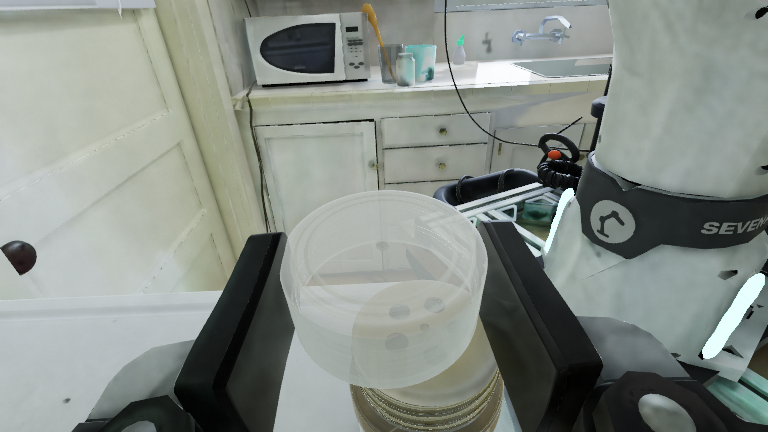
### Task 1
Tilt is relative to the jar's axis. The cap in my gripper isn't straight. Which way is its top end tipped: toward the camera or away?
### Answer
Toward the camera.
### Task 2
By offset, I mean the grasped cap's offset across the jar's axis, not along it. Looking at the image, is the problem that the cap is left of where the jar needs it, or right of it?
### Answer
It's left of it.
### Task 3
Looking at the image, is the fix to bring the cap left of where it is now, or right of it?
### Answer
The fix is to bring it right.
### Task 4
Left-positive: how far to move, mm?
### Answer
-9.8 mm
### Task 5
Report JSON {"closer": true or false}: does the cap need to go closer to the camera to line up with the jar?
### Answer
{"closer": false}
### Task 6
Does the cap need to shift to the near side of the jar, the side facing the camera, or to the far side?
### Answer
far
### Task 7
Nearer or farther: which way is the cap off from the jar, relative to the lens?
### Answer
Nearer
